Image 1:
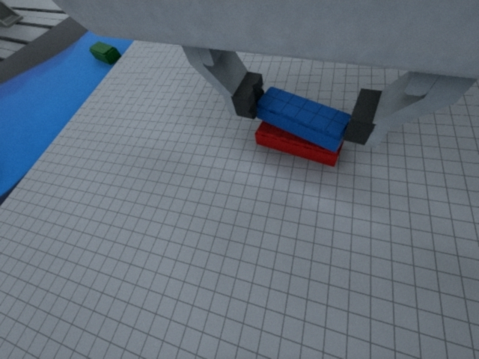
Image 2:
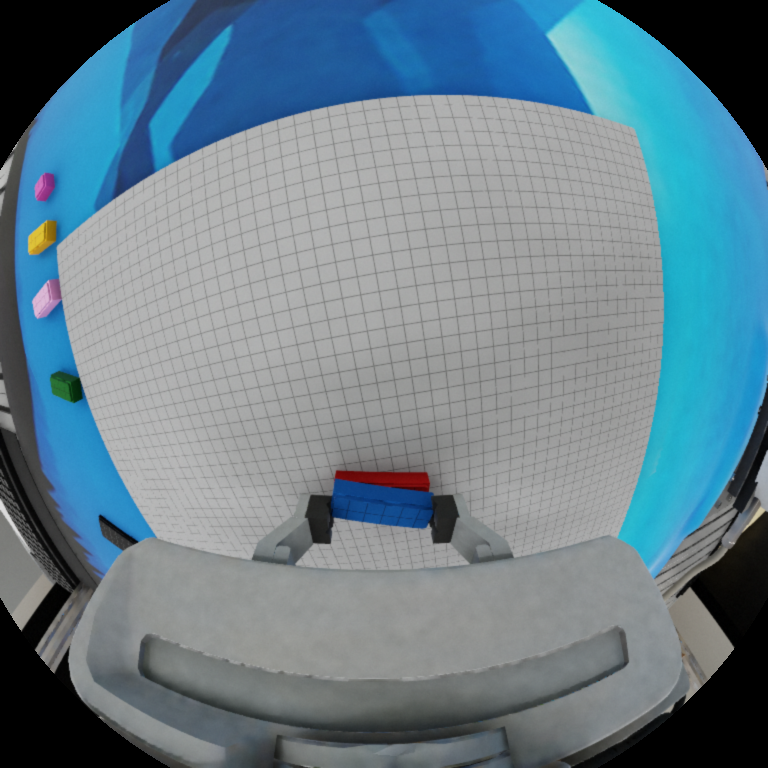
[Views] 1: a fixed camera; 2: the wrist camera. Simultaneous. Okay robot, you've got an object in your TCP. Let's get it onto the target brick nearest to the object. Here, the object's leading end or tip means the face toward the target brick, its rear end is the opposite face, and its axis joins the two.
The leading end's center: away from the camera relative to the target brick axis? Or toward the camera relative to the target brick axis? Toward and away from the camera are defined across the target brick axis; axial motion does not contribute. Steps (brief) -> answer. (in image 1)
Image 1: leading end at (300,123), target brick at (298,131)
Image 2: leading end at (381,498), target brick at (381,497)
Let g be the gap along the axis, d the offset away from image 1's camera, and s the offset to the right in image 1
s ≈ 0.7 mm
In image 1 it looks 4.6 mm out along the axis: 0.65 g + 0.76 d = 4.6
In image 2 it looks 0.3 mm out along the axis: 0.64 g - 0.75 d - 0.17 s = 0.3
Solving: g = 3.9 mm, d = 2.7 mm
Answer: away
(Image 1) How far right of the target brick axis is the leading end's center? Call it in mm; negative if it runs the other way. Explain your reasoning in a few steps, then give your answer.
Leading end at (300,123), target brick at (298,131)
Gap along the axis ≈ 3.9 mm
Pushed straight on, it lands at (299,128)
Its miss has a component of 1.3 px right
Scale that way ≈ 1.85 px/mm
Offset = 1.3 / 1.85 = 0.7 mm
Answer: 0.7
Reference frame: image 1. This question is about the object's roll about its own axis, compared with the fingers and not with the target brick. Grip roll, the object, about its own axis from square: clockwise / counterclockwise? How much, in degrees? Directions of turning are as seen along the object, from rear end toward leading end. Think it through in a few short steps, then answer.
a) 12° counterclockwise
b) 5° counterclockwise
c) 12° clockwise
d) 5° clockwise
Across its leading end, its midline runs from (264,108) to (343,140)
Square in the fingers, that would run from (260,114) to (346,133)
So it's rolled about 12° clockwise
Answer: c
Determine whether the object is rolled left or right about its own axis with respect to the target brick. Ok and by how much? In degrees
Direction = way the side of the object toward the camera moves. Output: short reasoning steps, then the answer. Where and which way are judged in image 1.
Across its leading end, its midline runs from (264,108) to (343,140)
Matched to the target brick, that would run from (260,113) to (346,134)
So it's rolled about 10° left
Answer: left, 10°
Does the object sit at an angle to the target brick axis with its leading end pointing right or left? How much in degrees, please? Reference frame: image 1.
right, 1°
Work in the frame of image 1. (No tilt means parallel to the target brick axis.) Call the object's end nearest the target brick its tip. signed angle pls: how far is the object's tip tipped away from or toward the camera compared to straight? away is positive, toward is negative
+4°
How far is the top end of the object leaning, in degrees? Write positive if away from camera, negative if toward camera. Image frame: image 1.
-4°
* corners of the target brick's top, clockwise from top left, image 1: (265,113), (345,132), (337,153), (255,130)
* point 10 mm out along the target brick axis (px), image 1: (299,118)
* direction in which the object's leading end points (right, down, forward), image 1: [0.21, 0.41, 0.89]
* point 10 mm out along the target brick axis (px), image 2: (382,510)
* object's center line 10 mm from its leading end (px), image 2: (382,512)
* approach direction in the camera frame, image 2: [-0.03, -0.31, 0.95]
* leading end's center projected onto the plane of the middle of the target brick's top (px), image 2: (381,493)
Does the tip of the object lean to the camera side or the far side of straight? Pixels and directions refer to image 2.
It leans to the camera side, by 4°.
